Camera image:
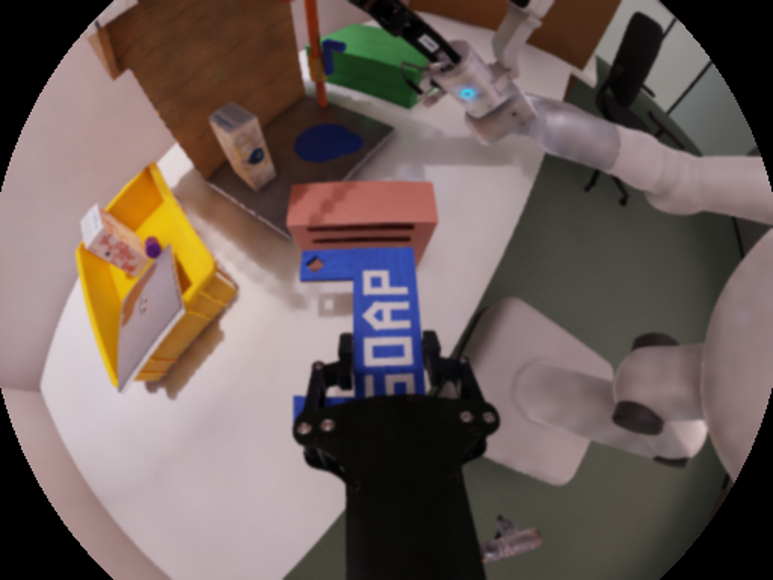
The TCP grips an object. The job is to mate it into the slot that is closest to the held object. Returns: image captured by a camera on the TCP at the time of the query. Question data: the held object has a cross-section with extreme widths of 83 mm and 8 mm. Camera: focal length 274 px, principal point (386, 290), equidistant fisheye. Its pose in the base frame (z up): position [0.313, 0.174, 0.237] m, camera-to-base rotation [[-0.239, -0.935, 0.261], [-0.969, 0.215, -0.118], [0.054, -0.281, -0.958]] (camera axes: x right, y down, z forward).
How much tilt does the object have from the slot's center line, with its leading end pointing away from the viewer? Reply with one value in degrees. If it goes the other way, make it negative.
+7
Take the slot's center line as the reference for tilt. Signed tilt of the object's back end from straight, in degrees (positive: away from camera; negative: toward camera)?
-7°
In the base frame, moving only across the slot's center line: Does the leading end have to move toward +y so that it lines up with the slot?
no
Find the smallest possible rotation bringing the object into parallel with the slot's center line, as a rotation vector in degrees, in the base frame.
[-1, -7, 1]
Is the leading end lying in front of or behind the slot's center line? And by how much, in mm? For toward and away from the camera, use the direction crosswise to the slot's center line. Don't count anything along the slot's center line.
Unclear from this view: probably between 5 mm in front and 6 mm behind. I'd look again from closer, or from another side.
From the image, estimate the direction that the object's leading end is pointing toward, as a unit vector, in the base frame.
[0.97, -0.20, -0.12]
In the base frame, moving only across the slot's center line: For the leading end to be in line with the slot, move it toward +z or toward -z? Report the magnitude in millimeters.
Can't tell exactly from this view: somewhere between 9 mm -z and 1 mm +z. I'd look again from closer, or from another side.
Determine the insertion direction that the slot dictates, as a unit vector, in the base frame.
[0.98, -0.19, 0.00]
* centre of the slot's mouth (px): (360, 227)
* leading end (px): (357, 250)
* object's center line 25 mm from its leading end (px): (357, 281)
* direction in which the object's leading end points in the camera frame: [-0.04, -0.92, 0.39]
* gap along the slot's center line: 20 mm
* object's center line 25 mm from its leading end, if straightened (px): (357, 282)
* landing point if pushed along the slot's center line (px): (357, 227)
